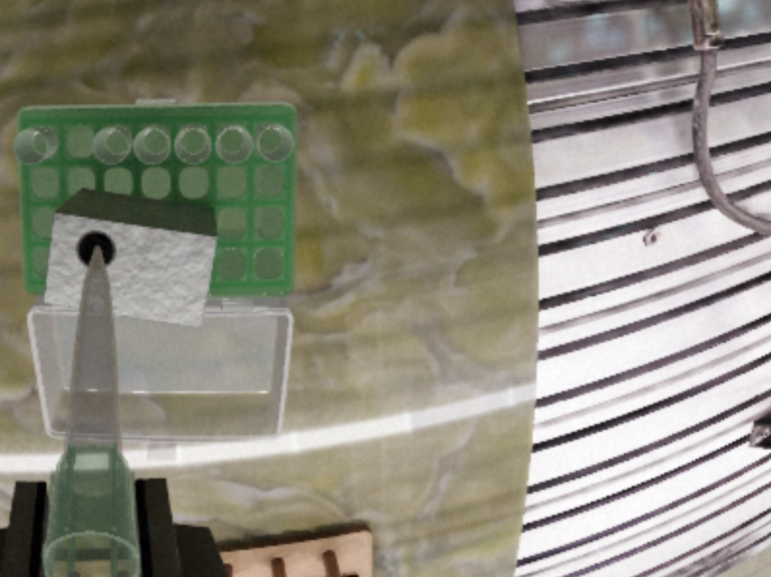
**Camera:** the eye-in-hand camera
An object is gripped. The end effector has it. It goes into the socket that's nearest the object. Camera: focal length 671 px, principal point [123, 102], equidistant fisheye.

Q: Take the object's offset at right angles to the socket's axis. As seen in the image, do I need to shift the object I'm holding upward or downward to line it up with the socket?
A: downward

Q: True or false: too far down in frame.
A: False

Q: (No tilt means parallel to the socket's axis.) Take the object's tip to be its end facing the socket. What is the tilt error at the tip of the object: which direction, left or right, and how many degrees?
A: Left, 8°

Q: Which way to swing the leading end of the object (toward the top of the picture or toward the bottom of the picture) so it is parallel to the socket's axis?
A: down

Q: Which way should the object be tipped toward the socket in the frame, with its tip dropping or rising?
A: dropping
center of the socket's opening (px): [95, 250]
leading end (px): [97, 247]
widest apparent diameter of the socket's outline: 36 px
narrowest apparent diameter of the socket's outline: 34 px
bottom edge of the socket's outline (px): [96, 267]
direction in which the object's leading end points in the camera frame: [-0.03, -0.11, 0.99]
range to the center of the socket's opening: 24.1 cm
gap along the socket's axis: 2.3 mm
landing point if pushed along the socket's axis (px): [98, 246]
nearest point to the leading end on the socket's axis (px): [94, 251]
